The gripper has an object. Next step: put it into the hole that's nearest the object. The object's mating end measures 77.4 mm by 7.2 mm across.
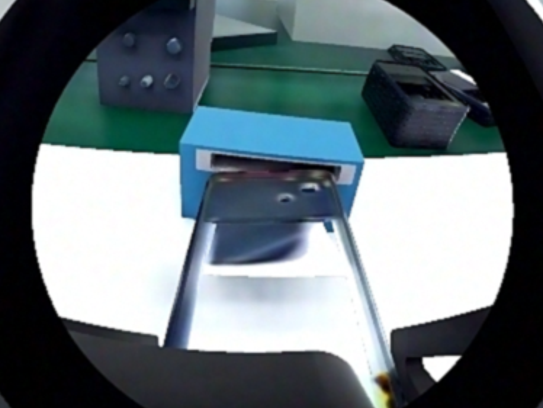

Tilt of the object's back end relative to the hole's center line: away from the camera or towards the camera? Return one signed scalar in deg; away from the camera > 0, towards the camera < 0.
-5.0
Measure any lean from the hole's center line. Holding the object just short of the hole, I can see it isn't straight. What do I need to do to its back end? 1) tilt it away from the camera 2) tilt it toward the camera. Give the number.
1
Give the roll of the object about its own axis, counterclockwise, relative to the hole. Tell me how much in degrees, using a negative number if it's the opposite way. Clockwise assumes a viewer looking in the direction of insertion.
7.5
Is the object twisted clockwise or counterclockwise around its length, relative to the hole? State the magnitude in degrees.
7.5° counterclockwise
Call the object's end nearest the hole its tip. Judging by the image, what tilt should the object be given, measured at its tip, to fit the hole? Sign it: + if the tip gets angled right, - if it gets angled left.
1.5°
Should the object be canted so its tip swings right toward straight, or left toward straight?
Right
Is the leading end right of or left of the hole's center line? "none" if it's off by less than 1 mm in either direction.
left
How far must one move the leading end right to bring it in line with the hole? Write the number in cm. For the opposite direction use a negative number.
0.31
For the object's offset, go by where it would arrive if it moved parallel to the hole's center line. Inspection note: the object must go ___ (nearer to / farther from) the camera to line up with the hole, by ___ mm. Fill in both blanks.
Nearer to, 3.9 mm
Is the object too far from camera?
Yes
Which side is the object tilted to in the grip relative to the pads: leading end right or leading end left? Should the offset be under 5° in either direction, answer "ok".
ok
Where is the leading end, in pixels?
[270, 175]
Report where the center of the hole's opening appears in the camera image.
[275, 168]
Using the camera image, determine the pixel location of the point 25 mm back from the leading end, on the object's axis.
[271, 196]
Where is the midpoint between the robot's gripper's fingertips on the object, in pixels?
[275, 358]
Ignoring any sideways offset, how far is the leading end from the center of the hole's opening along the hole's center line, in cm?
0.22 cm
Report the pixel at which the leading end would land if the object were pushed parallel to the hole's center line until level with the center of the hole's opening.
[270, 173]
